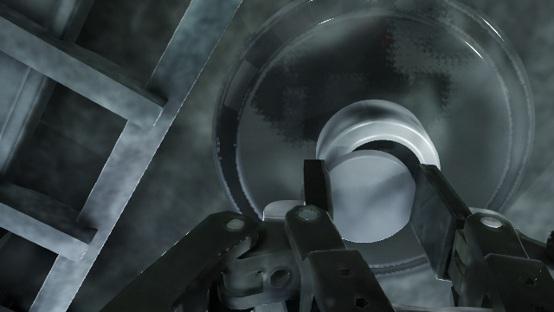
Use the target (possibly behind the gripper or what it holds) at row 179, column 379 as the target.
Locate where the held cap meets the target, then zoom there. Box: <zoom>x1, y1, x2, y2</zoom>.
<zoom>240, 90, 460, 310</zoom>
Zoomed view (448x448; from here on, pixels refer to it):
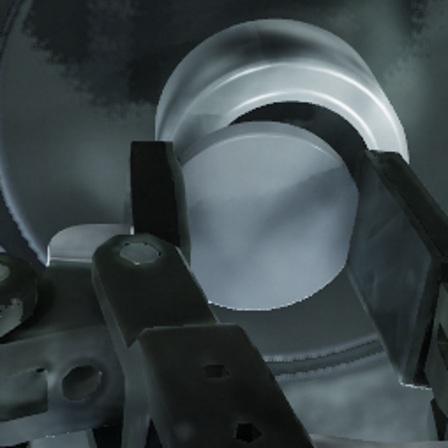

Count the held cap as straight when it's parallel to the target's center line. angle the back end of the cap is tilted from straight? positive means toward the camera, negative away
-3°

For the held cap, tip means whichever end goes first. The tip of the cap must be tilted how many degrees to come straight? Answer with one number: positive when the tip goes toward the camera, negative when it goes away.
-3°

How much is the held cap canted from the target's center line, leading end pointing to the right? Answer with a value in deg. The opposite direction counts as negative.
-2
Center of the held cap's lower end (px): (254, 210)
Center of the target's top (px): (285, 181)
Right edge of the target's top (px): (376, 158)
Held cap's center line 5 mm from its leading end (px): (258, 224)
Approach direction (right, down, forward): [0.06, -0.38, 0.92]
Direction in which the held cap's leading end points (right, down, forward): [0.02, -0.42, 0.91]
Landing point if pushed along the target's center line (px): (249, 191)
